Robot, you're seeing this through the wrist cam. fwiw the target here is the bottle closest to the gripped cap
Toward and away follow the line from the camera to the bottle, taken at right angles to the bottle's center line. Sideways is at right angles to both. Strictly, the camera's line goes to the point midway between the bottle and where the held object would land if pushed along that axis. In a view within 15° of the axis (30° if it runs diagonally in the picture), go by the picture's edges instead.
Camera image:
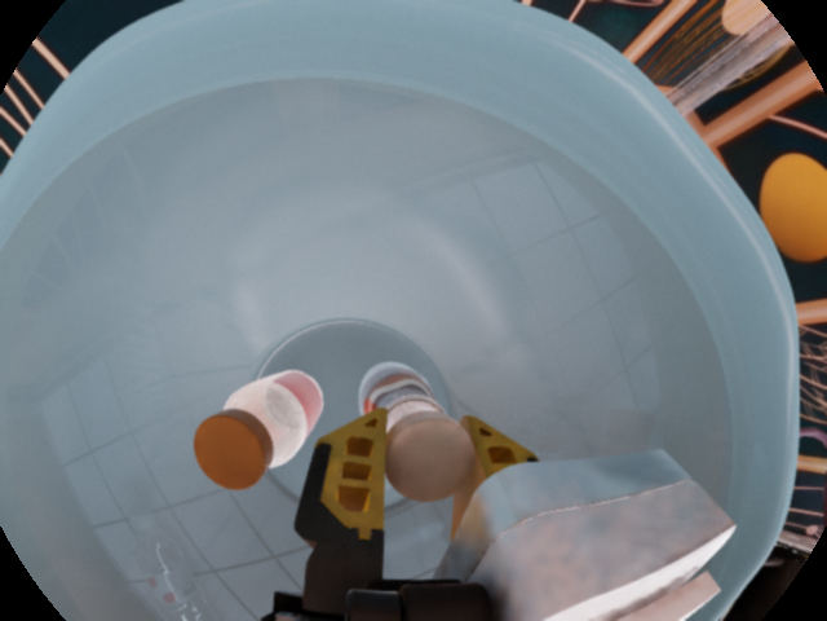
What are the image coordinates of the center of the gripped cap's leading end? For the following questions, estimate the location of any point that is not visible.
(425, 451)
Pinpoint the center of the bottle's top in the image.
(418, 440)
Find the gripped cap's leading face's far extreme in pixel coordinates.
(445, 483)
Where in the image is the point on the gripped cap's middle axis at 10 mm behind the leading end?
(429, 460)
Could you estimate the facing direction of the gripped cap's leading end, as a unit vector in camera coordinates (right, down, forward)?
[-0.13, 0.09, 0.99]
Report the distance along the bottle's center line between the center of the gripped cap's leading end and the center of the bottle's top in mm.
18.0 mm
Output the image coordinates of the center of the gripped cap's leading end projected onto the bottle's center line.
(425, 452)
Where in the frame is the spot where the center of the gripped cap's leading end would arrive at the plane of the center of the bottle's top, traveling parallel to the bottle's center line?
(418, 439)
